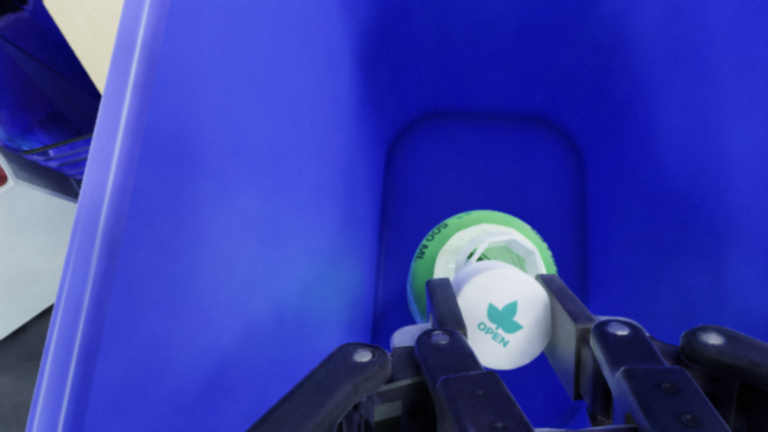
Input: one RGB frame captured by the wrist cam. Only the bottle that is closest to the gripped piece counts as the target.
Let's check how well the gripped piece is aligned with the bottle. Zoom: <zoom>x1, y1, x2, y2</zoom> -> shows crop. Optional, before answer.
<zoom>380, 100, 650, 370</zoom>
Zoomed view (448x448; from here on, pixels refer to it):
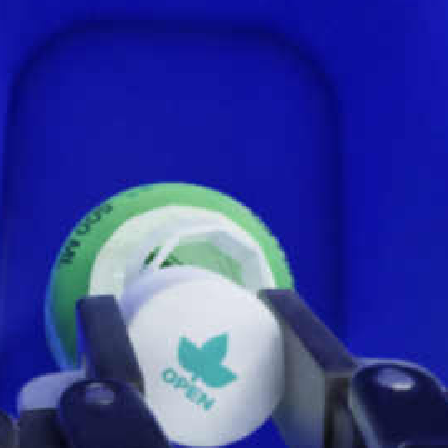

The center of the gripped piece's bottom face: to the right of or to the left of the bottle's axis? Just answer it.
left

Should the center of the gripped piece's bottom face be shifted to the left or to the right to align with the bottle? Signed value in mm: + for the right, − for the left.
7.3
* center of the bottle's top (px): x=211, y=281
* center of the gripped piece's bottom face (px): x=181, y=341

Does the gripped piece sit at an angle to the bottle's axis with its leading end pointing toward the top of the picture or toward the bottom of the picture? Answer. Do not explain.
up

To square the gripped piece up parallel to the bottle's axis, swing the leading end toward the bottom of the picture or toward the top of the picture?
down
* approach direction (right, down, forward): [0.04, 0.19, 0.98]
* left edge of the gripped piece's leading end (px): x=105, y=341
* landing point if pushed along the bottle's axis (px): x=177, y=342
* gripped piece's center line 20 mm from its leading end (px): x=203, y=363

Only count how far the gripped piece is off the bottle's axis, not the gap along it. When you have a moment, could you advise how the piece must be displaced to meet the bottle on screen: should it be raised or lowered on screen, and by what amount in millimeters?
Raised, 12.3 mm

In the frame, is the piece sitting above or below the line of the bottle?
Below
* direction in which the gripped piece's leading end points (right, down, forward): [0.01, -0.02, 1.00]

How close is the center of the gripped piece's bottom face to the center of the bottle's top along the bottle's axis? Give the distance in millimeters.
Hard to tell from nearly end-on: probably 0 to 17 mm. A look from the side would help.
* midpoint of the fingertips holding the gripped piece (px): x=184, y=338

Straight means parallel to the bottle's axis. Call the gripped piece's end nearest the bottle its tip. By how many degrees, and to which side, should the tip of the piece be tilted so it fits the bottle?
2° to the right

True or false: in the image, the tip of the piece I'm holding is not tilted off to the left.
False
